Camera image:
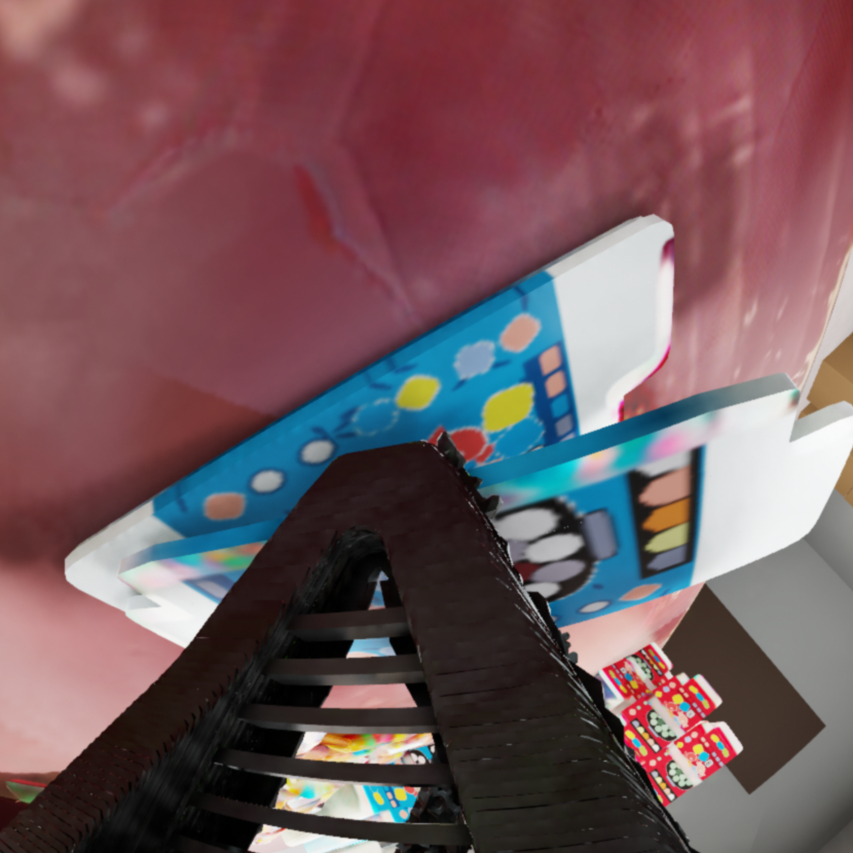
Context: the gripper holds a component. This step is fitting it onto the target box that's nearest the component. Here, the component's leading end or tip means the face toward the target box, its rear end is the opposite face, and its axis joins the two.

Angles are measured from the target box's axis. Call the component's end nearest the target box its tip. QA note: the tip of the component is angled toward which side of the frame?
Right
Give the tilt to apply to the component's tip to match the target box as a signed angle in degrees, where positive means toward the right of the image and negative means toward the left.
-20°
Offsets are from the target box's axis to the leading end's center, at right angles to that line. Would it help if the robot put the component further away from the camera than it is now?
Yes
